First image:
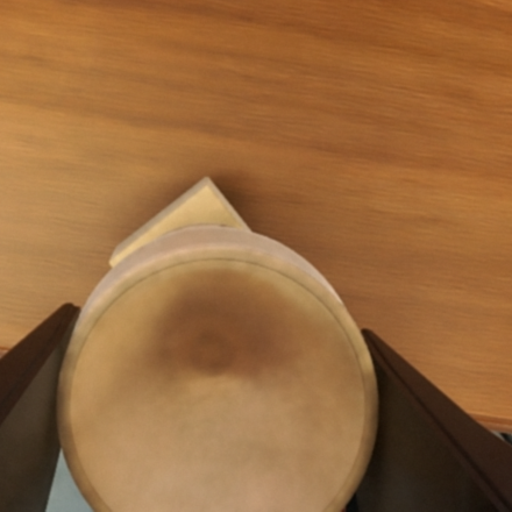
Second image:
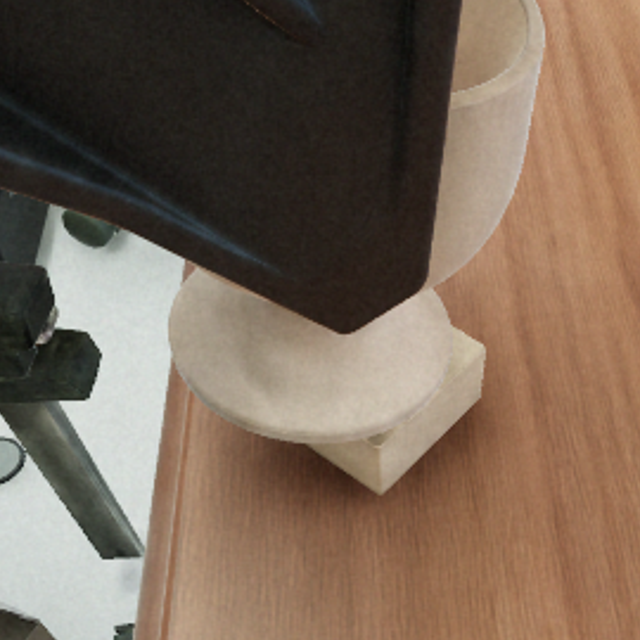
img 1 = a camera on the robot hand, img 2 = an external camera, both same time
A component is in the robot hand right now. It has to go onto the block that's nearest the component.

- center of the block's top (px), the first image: (196,272)
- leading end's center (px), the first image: (207,316)
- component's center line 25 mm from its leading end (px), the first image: (210,348)
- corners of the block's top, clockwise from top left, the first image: (106,262), (207,182), (286,282), (185,359)
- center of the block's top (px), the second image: (368,350)
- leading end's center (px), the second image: (318,340)
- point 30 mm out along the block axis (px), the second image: (362,208)
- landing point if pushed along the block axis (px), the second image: (321,367)
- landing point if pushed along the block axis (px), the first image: (206,307)
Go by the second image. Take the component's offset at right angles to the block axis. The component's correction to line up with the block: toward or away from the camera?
Away
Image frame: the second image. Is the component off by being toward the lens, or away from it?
Toward the lens, 3.3 mm.
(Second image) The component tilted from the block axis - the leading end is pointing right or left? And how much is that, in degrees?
5° left
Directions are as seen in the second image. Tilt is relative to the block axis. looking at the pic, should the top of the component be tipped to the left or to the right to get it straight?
left
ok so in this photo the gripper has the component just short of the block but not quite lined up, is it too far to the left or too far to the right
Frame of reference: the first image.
too far to the right
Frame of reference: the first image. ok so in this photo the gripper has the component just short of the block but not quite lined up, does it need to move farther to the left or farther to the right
farther to the left
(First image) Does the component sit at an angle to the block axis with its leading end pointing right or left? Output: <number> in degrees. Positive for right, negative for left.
-1
